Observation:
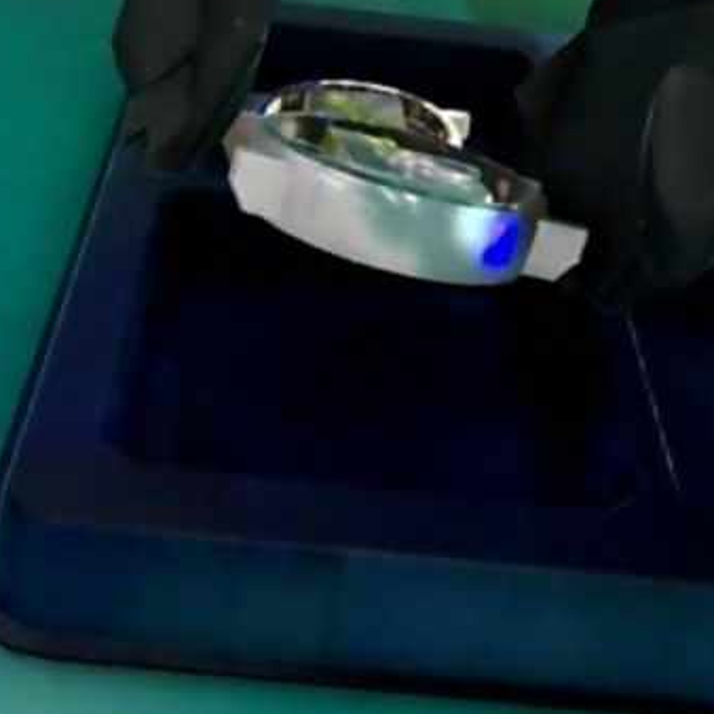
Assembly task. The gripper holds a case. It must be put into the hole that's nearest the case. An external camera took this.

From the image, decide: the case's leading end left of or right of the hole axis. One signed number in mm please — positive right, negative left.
-0.5

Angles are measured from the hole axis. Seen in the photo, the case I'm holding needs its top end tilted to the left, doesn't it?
Yes

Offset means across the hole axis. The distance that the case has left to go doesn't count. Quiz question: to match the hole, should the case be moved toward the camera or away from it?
Away from it

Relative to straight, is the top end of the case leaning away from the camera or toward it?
It leans 15 degrees away from the camera.

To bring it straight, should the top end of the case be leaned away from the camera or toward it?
Lean it 15 degrees toward the camera.
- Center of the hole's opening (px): x=371, y=326
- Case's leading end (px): x=382, y=234
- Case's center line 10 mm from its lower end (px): x=405, y=156
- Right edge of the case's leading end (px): x=523, y=273
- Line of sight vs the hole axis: 56 deg
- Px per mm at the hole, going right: 7.6
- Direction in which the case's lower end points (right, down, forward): [-0.25, 0.89, 0.38]
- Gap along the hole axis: 14.7 mm
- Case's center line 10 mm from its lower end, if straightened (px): x=394, y=161
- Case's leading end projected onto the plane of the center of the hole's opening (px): x=367, y=331
